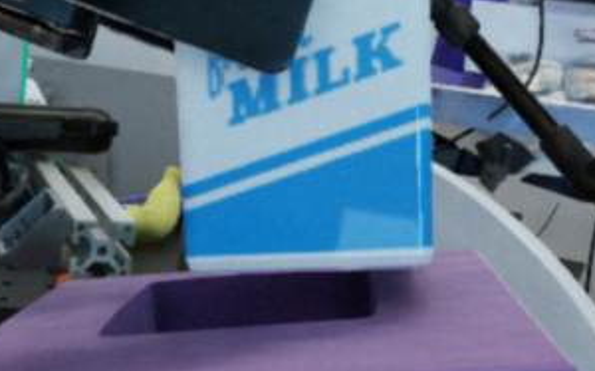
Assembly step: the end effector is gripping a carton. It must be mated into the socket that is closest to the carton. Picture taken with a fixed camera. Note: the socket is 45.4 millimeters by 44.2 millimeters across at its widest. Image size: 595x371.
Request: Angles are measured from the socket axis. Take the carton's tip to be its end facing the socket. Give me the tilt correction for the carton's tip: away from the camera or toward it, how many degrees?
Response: Away from the camera, 3°

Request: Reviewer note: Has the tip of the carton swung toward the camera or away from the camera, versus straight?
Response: The tip has swung 3° toward the camera.

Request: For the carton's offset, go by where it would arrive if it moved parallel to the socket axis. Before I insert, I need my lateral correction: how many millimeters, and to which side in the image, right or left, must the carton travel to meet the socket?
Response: 12.2 mm, left

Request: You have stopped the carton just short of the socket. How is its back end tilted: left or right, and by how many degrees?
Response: Right, 3°

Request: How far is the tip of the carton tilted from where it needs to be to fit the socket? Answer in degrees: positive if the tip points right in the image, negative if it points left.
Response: -3°

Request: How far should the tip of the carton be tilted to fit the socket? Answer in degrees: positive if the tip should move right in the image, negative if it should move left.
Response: +3°
